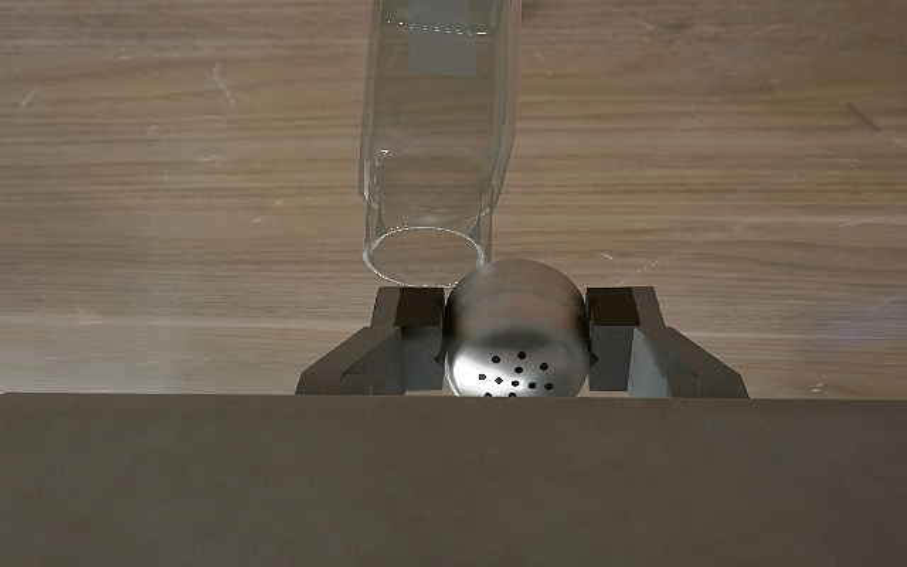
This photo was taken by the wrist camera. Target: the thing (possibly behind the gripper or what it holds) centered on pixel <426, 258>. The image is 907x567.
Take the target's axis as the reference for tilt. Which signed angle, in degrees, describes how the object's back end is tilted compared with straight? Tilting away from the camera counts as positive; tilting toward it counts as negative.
-27°

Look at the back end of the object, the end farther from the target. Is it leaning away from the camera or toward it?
Toward it

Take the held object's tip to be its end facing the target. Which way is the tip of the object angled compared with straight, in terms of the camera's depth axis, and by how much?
Away from the camera, 27°

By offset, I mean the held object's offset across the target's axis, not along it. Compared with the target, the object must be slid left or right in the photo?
Left

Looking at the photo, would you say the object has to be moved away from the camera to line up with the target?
No

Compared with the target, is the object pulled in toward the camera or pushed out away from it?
Pushed out
